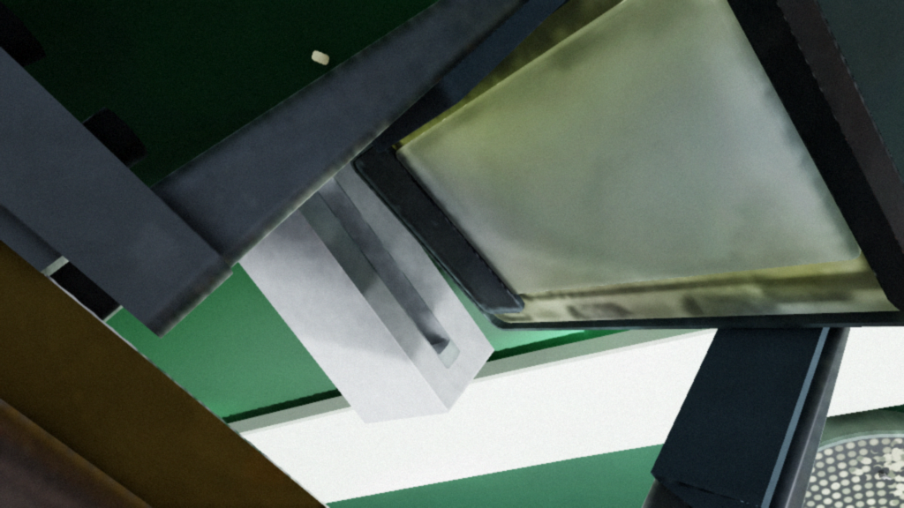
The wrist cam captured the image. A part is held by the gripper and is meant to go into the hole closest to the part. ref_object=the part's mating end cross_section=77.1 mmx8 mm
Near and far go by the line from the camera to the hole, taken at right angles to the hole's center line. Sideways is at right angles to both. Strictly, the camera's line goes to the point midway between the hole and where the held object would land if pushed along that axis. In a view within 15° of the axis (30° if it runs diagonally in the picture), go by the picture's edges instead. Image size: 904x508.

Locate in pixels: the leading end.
(432, 244)
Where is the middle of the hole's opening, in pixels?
(384, 264)
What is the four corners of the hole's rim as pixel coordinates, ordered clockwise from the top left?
(310, 180), (327, 170), (451, 341), (438, 355)
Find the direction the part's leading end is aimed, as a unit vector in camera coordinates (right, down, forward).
[-0.55, 0.13, 0.83]
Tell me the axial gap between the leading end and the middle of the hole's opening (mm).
27 mm
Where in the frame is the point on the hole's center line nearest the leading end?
(428, 240)
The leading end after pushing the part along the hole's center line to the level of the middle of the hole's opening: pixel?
(388, 267)
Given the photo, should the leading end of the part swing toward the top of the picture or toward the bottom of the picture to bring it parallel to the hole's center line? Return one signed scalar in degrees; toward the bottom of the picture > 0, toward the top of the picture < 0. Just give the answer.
+6.0
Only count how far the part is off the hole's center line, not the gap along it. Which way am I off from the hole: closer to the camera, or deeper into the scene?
Deeper into the scene.
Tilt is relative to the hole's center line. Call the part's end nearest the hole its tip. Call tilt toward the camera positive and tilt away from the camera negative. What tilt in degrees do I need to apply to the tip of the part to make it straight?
+11.6°
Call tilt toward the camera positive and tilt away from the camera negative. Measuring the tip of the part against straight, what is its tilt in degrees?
-11.6°
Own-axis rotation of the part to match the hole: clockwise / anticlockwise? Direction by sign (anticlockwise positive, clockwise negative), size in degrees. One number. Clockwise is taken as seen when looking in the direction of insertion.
-9.9
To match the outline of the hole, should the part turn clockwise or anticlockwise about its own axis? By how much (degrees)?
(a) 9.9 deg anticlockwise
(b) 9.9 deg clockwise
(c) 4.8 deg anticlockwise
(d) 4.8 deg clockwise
b
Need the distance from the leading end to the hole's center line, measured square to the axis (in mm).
2 mm
